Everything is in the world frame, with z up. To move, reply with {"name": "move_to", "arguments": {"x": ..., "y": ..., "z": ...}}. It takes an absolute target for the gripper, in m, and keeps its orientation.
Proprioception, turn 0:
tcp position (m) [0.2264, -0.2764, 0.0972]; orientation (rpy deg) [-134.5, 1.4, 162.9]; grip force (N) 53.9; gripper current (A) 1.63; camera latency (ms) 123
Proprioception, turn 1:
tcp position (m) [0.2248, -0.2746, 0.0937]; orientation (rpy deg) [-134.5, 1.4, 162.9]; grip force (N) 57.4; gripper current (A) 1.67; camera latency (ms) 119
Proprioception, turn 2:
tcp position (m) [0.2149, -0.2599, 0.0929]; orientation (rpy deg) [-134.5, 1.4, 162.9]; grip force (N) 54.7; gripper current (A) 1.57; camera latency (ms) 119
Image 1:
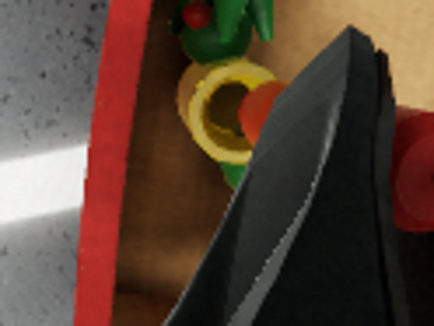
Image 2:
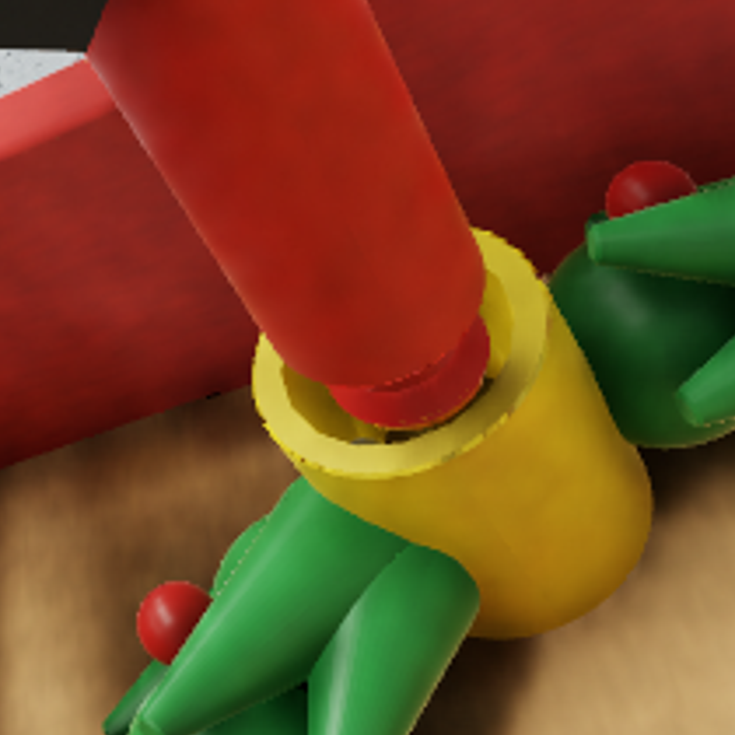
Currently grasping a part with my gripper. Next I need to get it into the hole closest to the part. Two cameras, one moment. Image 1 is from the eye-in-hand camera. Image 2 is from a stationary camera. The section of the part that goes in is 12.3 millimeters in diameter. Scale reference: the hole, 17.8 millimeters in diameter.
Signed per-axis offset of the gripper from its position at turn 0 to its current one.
[-0.0115, 0.0165, -0.0043]
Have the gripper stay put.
{"name": "move_to", "arguments": {"x": 0.2149, "y": -0.2599, "z": 0.0929}}
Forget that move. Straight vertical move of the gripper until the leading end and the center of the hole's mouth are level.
{"name": "move_to", "arguments": {"x": 0.2149, "y": -0.2599, "z": 0.0905}}
